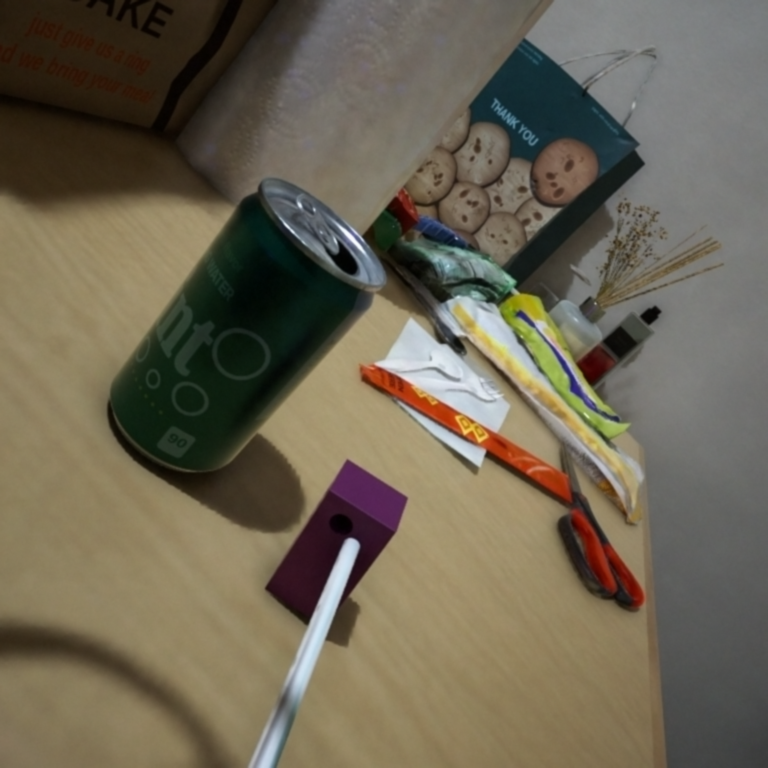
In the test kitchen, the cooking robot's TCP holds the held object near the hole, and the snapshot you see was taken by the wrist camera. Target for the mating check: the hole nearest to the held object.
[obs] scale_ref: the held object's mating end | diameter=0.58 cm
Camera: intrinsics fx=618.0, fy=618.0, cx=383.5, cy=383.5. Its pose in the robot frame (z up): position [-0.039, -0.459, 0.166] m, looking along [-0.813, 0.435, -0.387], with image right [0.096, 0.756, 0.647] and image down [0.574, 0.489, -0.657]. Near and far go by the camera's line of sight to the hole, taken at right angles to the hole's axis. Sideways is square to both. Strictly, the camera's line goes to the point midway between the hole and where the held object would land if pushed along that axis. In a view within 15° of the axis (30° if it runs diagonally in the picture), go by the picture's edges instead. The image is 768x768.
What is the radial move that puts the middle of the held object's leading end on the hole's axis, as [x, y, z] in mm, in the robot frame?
[-2.9, -6.9, 2.3]
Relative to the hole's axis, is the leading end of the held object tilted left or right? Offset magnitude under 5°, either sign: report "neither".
neither
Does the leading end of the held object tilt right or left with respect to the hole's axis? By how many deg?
left, 1°
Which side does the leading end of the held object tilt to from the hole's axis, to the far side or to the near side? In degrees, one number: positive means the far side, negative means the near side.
0
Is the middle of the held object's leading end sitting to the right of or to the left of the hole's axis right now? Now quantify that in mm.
right, 6.3 mm
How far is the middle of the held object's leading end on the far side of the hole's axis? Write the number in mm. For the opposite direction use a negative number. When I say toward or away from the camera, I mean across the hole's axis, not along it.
4.6
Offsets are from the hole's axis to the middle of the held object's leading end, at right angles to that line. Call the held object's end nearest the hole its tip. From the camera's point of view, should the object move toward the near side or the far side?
Toward the near side.
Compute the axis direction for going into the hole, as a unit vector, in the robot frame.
[-0.92, 0.39, 0.00]
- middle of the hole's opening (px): (340, 524)
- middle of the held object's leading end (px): (351, 545)
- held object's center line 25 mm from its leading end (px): (332, 593)
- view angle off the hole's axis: 36°
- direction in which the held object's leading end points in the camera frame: [0.19, -0.35, 0.92]
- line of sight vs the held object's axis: 38°
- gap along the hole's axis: 1.6 mm
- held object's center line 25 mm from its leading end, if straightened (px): (330, 593)
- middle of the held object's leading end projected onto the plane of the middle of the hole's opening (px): (352, 542)
